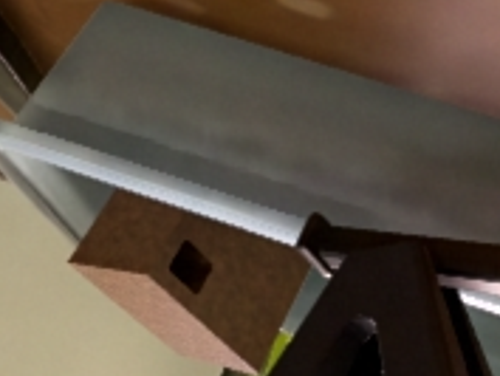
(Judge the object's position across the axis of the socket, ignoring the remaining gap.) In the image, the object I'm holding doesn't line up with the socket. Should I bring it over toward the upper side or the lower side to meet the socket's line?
lower
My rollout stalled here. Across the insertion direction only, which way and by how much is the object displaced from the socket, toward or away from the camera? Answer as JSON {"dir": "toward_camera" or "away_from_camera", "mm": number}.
{"dir": "toward_camera", "mm": 19}
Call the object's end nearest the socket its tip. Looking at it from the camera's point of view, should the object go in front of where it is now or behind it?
behind
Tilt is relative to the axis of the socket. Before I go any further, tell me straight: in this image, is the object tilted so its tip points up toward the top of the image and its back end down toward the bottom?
Yes
